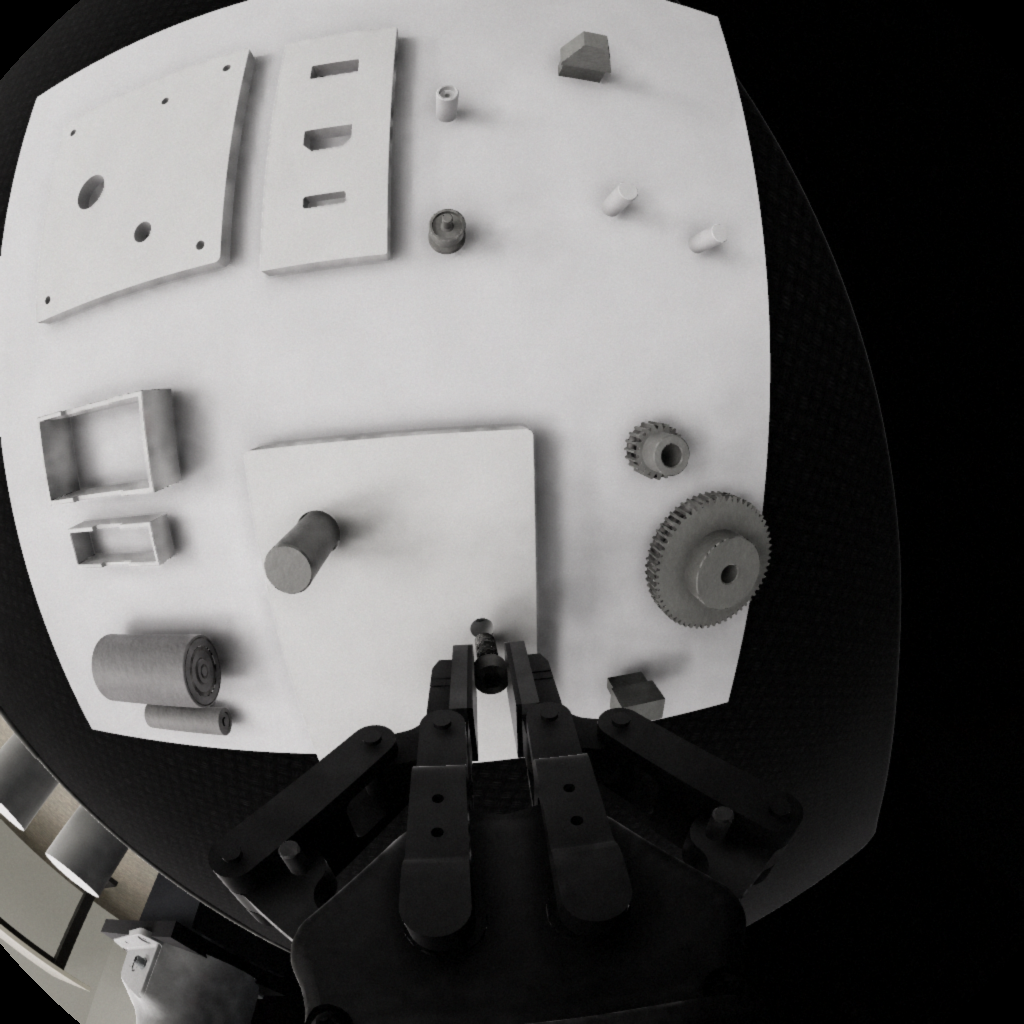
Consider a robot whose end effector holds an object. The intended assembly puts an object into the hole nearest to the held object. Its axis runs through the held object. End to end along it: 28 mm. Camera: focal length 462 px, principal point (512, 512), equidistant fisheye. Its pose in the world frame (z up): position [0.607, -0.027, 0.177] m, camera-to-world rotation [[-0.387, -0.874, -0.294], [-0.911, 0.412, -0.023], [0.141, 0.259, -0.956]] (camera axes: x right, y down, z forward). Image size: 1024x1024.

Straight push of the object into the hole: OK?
No. Move the object 5.5 mm nearer to the camera. Then push it straight in.

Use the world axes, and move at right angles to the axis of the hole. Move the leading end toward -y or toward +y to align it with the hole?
-y

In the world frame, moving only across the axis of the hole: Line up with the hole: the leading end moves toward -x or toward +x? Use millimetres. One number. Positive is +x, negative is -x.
5.3

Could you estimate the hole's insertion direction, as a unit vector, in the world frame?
[0.00, 0.00, -1.00]

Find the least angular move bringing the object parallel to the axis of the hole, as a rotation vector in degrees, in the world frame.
[0, -1, 0]

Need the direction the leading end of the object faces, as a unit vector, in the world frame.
[-0.02, 0.01, -1.00]

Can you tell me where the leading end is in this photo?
(484, 640)

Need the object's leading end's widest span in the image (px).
20

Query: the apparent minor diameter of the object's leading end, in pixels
17

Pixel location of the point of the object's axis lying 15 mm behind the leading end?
(488, 660)

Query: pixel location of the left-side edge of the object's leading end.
(474, 642)

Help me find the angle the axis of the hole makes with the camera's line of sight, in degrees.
30

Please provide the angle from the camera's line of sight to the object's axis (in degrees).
30

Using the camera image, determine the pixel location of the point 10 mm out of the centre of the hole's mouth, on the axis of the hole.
(484, 641)

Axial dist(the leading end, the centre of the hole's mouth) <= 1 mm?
yes

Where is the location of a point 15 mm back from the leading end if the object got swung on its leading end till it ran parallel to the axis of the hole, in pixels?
(488, 661)

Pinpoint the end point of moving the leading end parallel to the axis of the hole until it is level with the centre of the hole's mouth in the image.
(484, 640)

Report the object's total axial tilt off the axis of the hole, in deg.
1
